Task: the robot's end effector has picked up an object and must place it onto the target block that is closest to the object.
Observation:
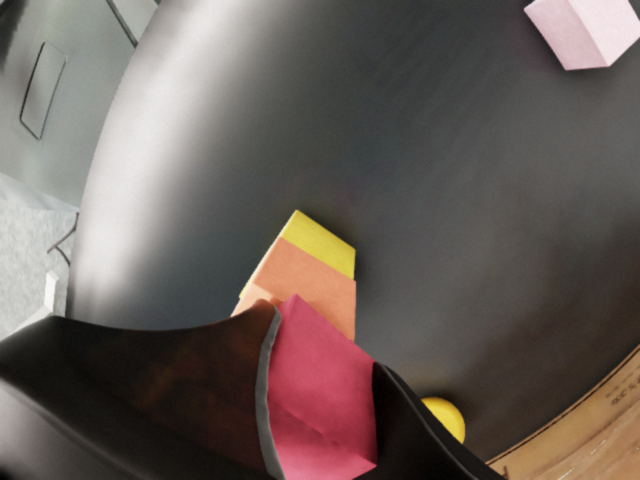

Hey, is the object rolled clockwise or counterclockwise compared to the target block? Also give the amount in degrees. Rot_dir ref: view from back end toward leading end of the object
13° clockwise
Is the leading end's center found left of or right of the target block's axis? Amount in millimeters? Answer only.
8.3 mm right
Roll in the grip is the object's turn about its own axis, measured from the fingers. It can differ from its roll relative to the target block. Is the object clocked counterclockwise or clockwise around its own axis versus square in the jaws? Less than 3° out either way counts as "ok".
Clockwise
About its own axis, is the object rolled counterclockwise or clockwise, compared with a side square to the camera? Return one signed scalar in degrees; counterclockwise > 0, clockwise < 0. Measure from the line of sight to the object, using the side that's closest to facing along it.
-33
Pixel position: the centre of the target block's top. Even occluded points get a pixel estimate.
(276, 349)
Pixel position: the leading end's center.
(301, 360)
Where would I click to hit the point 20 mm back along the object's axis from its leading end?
(289, 411)
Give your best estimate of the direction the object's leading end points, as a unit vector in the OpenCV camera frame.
[0.12, -0.38, 0.92]
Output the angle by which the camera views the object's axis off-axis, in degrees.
45
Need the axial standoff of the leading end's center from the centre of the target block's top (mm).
2.5
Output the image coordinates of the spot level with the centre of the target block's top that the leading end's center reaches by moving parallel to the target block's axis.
(303, 355)
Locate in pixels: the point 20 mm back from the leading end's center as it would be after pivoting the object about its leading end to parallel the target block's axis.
(289, 412)
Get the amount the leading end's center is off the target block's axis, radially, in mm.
8.3
